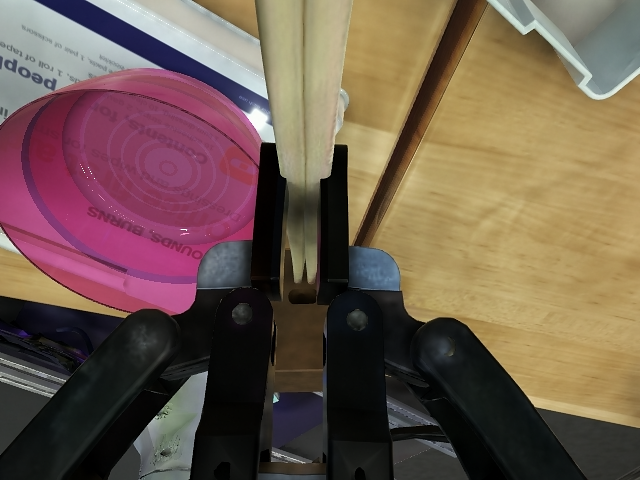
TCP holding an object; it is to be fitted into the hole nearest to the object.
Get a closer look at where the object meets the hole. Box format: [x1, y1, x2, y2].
[240, 210, 340, 310]
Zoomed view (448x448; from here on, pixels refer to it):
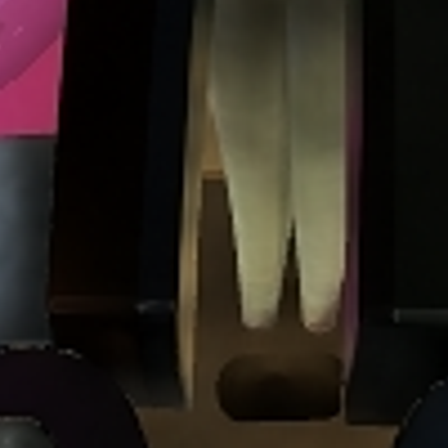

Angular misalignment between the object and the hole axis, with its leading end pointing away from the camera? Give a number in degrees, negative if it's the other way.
+18

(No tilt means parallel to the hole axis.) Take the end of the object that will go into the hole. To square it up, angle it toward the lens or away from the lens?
Toward the lens

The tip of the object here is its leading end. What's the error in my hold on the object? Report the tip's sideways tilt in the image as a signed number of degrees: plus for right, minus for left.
-2°

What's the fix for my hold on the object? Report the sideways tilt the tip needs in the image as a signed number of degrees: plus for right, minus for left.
2°

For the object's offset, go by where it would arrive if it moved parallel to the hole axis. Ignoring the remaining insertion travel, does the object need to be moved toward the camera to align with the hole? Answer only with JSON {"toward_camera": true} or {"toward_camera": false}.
{"toward_camera": true}

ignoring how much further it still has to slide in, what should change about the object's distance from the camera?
make it closer
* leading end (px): (289, 318)
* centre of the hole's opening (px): (283, 387)
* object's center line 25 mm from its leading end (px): (290, 271)
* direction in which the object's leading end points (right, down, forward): [-0.03, 0.28, 0.96]
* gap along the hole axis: 1.6 mm
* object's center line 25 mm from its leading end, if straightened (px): (272, 204)
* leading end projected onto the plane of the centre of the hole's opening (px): (290, 325)
